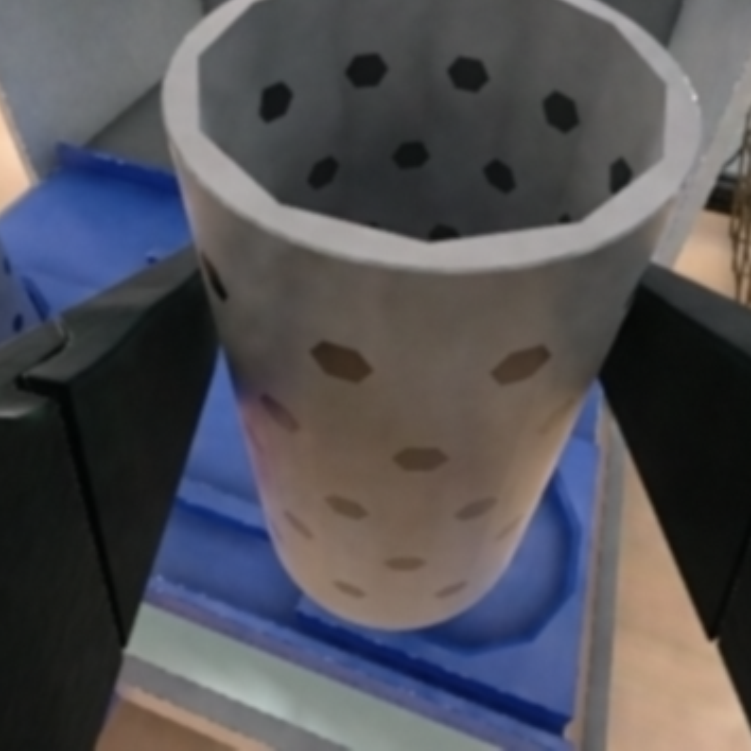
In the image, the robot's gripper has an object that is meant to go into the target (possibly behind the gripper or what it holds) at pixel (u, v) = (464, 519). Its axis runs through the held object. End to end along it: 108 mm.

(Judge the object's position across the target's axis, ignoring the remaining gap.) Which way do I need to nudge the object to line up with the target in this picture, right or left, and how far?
Right, 18.7 mm
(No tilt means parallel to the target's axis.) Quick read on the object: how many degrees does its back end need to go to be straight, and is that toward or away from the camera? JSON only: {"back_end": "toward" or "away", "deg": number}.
{"back_end": "away", "deg": 3}
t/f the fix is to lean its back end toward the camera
false
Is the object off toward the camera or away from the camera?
toward the camera
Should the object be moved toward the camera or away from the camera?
away from the camera
